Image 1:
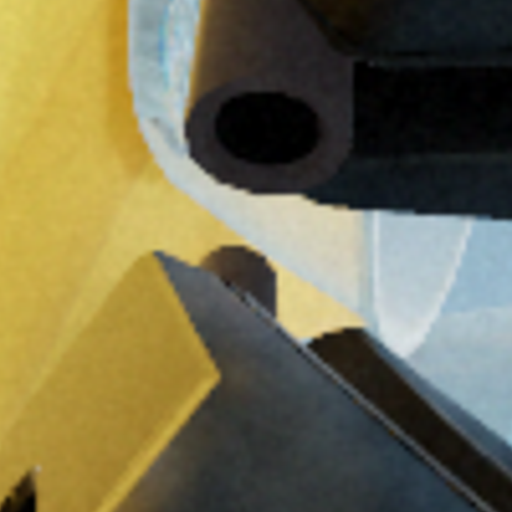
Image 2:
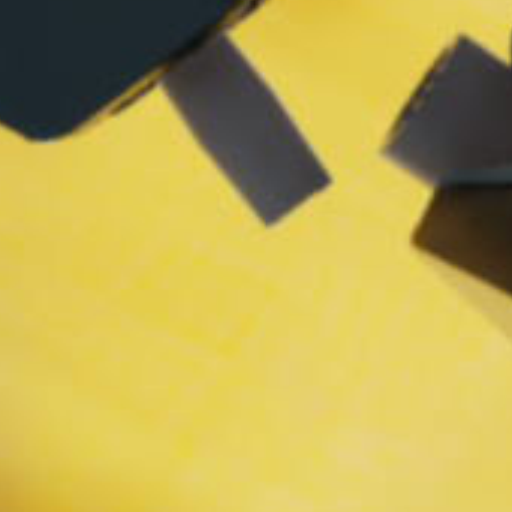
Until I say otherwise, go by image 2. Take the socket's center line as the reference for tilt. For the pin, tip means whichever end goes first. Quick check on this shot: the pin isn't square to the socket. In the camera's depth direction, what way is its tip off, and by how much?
Toward the camera, 6.3°
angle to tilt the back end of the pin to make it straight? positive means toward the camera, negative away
+6.3°
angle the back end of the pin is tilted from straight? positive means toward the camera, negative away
-6.3°
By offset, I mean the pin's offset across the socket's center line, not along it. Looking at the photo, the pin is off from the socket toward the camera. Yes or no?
Yes
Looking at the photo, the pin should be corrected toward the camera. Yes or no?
No
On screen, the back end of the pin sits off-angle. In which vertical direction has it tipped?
Up
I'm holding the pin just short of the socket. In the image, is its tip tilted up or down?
Down
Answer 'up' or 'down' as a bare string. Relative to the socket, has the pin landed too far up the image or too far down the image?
down
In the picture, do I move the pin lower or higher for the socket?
Move it higher in the picture.
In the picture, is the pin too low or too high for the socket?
It's too low in the picture.
